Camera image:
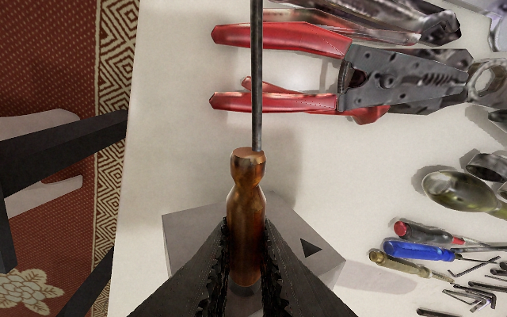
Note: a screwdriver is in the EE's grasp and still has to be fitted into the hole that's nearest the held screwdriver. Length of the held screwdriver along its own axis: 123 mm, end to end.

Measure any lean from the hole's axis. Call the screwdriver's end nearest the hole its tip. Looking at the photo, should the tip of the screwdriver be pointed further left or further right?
It should be pointed further left.

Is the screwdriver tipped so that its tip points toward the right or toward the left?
Its tip points toward the right.

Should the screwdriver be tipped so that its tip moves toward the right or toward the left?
Its tip should move toward the left.
